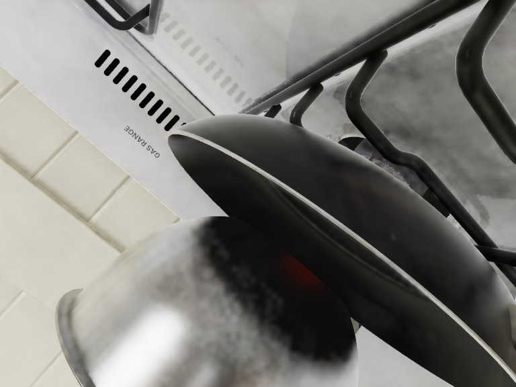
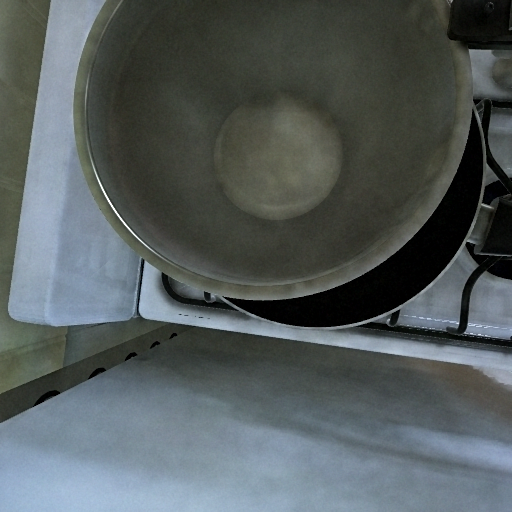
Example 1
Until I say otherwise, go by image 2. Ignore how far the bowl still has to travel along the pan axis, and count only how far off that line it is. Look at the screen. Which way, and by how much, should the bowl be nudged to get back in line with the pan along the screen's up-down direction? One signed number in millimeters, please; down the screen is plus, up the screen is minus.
+8 mm

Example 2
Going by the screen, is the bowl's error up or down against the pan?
The error is up on the screen.

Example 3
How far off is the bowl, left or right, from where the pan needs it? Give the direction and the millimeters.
30 mm left
